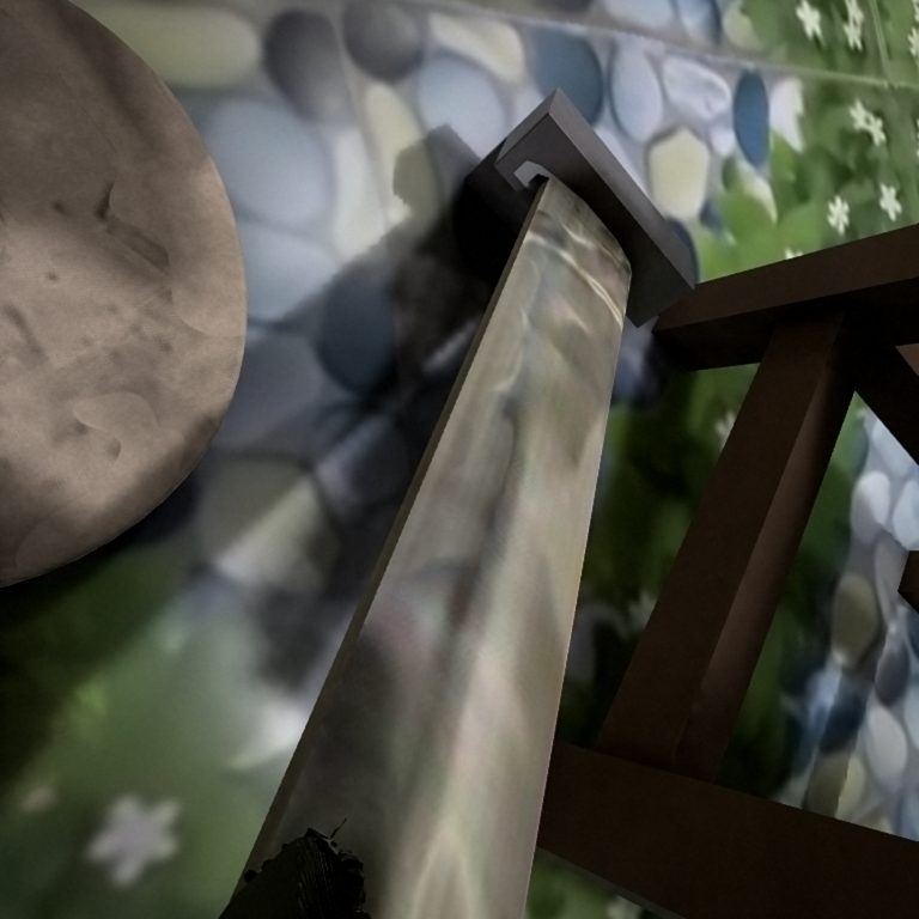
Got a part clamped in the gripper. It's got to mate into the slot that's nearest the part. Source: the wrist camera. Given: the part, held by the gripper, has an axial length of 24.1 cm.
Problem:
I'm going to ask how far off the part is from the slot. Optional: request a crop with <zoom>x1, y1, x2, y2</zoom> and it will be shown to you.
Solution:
<zoom>409, 60, 919, 570</zoom>
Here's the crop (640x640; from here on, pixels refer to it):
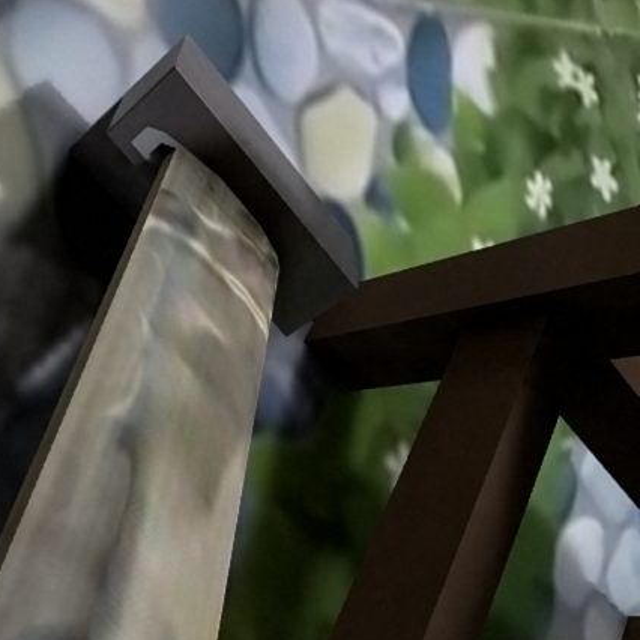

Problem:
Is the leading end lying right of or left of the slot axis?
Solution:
Right

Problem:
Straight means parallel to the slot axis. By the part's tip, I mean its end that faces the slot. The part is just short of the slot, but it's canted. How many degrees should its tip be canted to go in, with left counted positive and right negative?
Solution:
+3°

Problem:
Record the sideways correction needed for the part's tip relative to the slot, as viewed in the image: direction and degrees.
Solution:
Left, 3°

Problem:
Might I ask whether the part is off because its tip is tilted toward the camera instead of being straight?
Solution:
Yes

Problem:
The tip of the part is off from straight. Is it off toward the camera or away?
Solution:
toward

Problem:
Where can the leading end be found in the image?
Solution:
(228, 211)

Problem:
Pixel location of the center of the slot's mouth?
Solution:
(214, 206)

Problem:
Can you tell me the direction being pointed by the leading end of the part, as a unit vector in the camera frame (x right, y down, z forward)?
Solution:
[0.25, -0.66, 0.71]

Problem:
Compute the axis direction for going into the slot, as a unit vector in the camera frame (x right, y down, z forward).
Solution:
[0.20, -0.63, 0.75]

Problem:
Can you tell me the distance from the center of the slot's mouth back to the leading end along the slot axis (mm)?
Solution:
0.6

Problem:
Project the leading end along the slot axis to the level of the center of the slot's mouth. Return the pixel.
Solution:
(228, 210)

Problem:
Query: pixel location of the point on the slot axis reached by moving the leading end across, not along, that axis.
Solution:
(213, 207)

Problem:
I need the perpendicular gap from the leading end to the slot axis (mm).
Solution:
4.3
